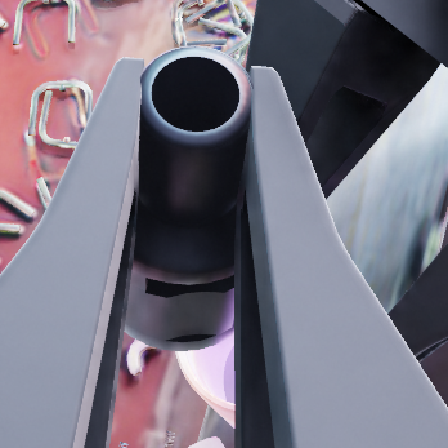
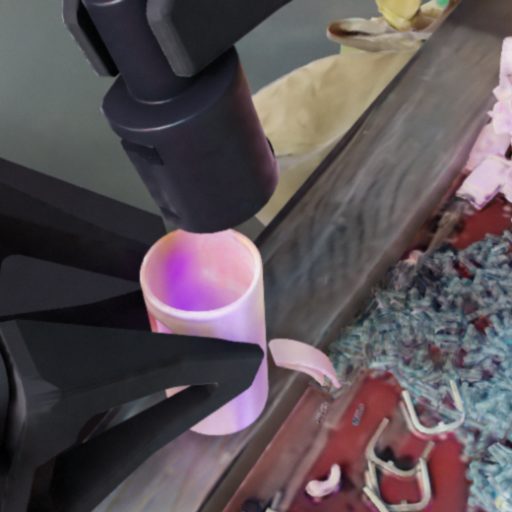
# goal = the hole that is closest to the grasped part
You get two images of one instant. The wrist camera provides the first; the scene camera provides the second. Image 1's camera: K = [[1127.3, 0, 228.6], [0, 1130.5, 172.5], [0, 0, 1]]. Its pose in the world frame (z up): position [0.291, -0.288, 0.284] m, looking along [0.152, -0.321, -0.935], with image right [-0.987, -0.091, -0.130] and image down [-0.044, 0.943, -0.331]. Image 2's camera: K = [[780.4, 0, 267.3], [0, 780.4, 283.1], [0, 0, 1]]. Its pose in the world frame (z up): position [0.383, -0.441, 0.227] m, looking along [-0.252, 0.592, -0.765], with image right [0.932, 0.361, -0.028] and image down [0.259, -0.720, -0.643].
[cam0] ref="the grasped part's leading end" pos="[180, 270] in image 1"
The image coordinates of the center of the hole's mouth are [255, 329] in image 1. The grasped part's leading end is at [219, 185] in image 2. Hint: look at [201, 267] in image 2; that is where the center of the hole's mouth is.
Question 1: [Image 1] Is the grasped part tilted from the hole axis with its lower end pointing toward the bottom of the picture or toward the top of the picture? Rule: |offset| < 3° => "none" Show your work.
Lower end at [180, 270]
50 mm back along its center line: [194, 105]
If it were straight, that would be at [108, 164]
The difference has a component of 59.5 px toward the top of the picture
At about 7.87 px/mm, that's 59.5 / 7.87 = 7.6 mm
Its back end leans asin(7.6 / 50) = 9° that way, so its lower end points toward the bottom of the picture
So: Down
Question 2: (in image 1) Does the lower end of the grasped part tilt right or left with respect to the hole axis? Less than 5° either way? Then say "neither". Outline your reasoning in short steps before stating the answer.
Lower end at [180, 270]
50 mm back along its center line: [194, 105]
If it were straight, that would be at [108, 164]
The difference has a component of 82.4 px right
At about 8.29 px/mm, that's 82.4 / 8.29 = 9.9 mm
Its back end leans asin(9.9 / 50) = 11° that way, so its lower end points left
So: Left
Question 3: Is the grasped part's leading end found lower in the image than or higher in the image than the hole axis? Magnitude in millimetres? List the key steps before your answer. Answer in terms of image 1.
Lower end at [180, 270], hole at [255, 329]
Gap along the axis ≈ 32.6 mm
Pushed straight in, it lands at [210, 314]
Its miss has a component of 16.2 px toward the top of the picture
Scale that way ≈ 5.35 px/mm
Offset = 16.2 / 5.35 = 3.0 mm
So: Higher, 3.0 mm
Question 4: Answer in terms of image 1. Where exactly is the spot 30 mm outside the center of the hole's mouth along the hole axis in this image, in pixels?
[234, 291]
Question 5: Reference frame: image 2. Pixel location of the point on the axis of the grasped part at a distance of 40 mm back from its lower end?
[148, 37]
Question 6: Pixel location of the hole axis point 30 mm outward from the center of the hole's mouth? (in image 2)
[188, 178]
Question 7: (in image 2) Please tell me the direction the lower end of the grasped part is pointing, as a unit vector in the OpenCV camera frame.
[0.26, 0.55, 0.79]
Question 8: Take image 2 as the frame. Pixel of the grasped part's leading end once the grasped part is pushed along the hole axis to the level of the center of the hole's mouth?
[229, 282]
